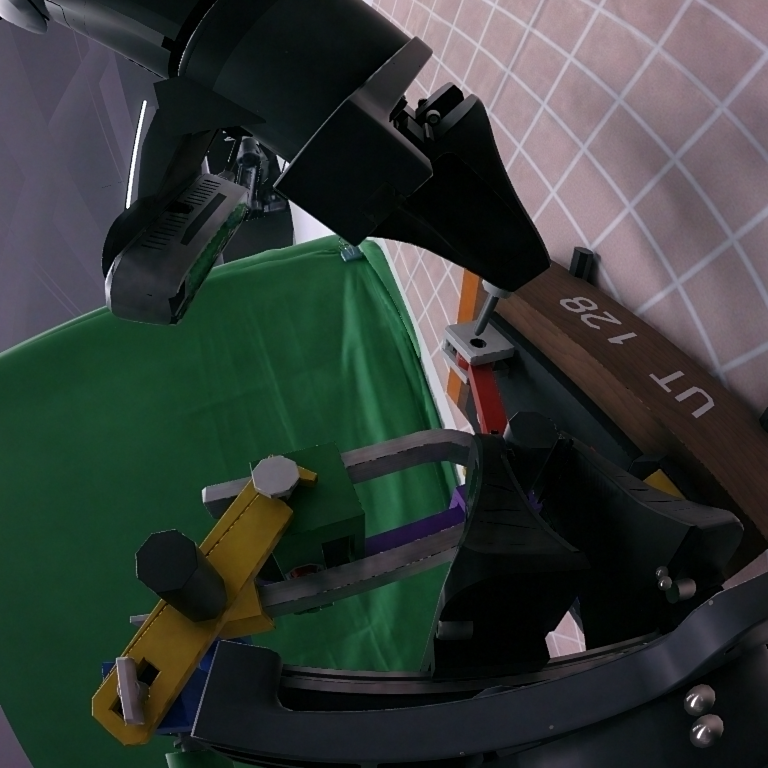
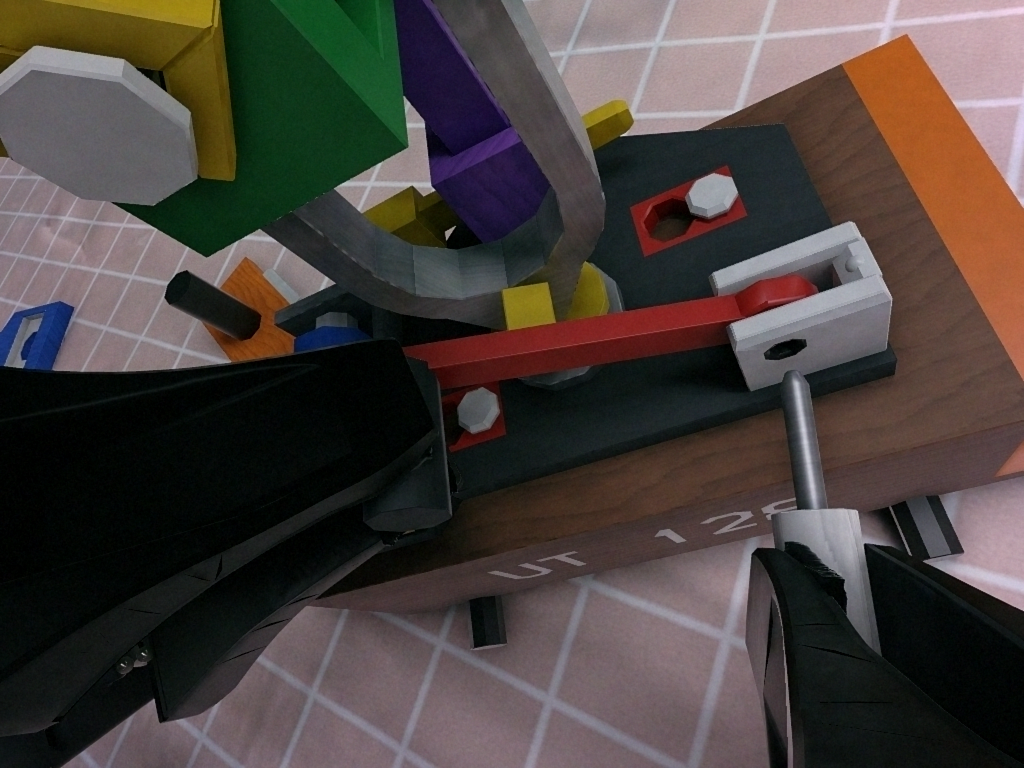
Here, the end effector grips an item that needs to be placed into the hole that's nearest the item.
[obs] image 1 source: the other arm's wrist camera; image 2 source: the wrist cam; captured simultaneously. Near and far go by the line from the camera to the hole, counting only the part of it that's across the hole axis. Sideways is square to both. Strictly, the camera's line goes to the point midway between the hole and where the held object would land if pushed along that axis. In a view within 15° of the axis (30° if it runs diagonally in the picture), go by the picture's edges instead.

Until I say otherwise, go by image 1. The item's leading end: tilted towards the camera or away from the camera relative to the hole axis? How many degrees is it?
away, 5 deg
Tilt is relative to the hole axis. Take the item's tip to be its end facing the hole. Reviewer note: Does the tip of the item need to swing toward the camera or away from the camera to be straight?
The tip needs to swing 5° toward the camera.
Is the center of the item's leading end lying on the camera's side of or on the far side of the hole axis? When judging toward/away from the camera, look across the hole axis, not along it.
camera's side
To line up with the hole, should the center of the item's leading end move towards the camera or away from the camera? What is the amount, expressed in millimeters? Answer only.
away, 1.7 mm
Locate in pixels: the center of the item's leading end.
(476, 334)
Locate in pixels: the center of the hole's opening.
(478, 343)
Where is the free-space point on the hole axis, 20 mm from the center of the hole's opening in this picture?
(485, 306)
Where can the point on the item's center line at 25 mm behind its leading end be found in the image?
(496, 291)
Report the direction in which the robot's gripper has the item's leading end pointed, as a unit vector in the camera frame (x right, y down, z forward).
[-0.19, 0.65, 0.73]
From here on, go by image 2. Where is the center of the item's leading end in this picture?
(792, 371)
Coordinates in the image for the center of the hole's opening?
(785, 349)
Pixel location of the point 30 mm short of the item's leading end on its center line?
(816, 534)
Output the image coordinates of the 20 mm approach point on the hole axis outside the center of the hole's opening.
(821, 443)
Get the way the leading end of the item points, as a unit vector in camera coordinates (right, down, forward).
[-0.02, -0.96, 0.28]
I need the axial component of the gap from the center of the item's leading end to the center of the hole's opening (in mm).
5.7 mm
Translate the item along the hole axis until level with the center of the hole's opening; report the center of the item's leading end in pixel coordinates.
(782, 345)
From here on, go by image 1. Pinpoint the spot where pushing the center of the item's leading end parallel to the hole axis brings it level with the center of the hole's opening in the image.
(474, 344)
